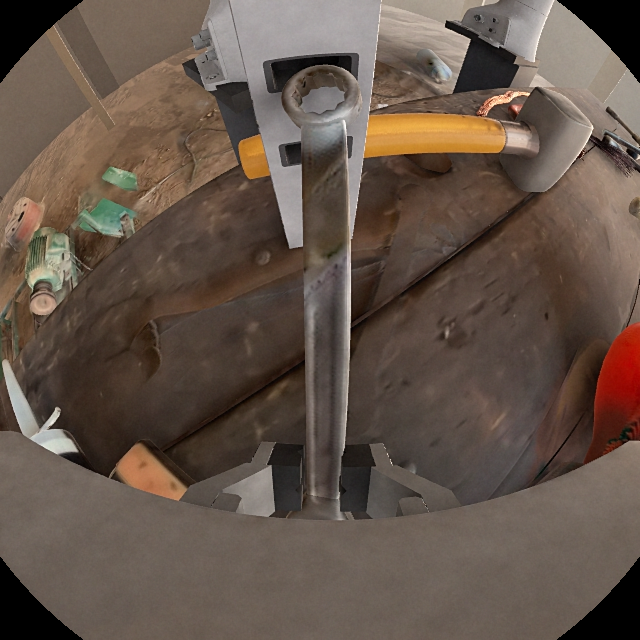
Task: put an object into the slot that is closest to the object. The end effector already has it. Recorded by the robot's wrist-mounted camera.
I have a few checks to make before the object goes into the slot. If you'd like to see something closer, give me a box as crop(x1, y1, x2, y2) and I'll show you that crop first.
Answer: crop(100, 0, 480, 380)
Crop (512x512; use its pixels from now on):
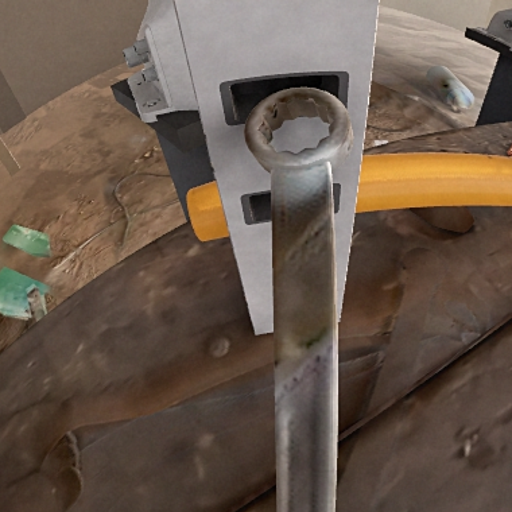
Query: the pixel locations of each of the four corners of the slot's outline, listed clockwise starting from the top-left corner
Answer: (229, 84), (339, 74), (337, 111), (235, 121)
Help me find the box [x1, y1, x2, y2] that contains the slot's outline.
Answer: [229, 74, 339, 121]
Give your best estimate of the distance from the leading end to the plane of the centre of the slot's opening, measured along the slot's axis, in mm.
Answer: 4.5 mm
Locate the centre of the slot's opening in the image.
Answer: (286, 96)
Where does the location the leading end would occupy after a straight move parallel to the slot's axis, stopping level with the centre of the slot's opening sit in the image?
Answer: (293, 89)
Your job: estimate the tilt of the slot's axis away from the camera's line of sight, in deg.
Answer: 24 degrees
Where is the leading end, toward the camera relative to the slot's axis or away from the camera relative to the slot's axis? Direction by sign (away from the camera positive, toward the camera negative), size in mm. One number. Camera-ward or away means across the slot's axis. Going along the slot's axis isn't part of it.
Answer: -1.0
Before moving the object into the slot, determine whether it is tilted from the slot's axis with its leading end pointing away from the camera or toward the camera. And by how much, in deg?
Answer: Toward, 23 degrees
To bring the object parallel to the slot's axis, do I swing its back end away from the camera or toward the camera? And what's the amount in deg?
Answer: Toward, 23 degrees
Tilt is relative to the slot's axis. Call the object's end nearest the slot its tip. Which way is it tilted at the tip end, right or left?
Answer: right
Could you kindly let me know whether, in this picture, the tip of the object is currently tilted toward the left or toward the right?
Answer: The tip is tilted toward the right.
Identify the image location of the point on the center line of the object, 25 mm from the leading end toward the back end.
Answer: (297, 187)
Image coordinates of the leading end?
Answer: (297, 96)
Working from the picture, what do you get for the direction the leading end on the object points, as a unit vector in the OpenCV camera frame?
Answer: [0.00, -0.98, -0.21]
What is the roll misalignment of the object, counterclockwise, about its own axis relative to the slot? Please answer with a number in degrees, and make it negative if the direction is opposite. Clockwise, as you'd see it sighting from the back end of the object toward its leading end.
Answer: +15
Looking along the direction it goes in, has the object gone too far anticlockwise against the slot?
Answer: Yes
